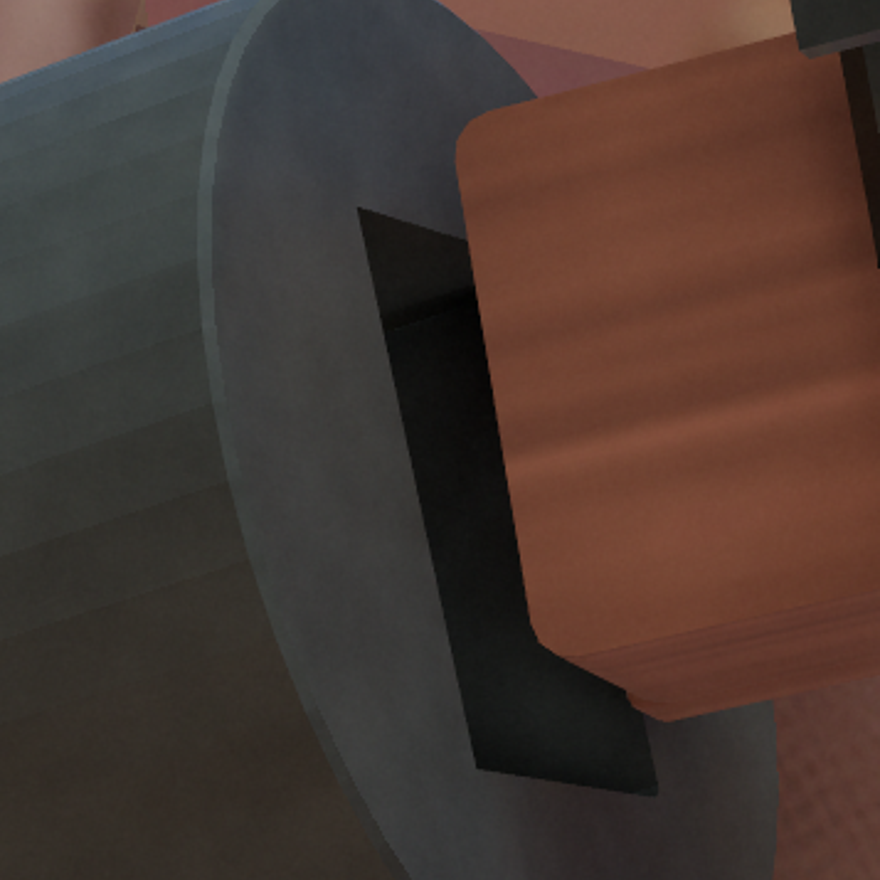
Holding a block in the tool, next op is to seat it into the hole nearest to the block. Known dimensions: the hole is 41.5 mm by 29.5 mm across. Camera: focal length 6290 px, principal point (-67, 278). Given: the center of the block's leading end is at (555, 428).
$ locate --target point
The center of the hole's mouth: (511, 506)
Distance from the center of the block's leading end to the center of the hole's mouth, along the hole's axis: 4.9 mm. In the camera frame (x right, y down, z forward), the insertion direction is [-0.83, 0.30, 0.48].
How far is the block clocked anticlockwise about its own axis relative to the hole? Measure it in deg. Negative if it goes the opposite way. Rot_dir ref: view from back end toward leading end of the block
-2.1

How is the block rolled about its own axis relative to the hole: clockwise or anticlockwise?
Clockwise

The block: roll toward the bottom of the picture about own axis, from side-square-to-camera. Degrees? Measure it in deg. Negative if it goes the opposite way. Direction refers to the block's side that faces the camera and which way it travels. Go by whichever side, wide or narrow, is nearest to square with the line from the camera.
-15.2

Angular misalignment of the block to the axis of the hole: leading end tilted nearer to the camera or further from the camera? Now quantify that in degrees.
Nearer, 8.0 deg

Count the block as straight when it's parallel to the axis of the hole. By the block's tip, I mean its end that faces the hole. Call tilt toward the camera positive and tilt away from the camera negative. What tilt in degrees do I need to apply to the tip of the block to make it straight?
-8.0°

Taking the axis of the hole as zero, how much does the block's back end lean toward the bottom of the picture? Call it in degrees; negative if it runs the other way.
4.5

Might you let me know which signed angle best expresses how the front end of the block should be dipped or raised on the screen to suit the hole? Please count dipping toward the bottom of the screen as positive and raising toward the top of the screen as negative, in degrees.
+4.5°
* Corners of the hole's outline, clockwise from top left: (356, 206), (543, 264), (661, 798), (476, 769)
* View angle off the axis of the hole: 65.8 deg
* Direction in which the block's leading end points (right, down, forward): [-0.91, 0.23, 0.35]
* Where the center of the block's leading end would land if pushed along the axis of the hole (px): (496, 447)
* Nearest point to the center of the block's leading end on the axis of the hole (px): (569, 487)
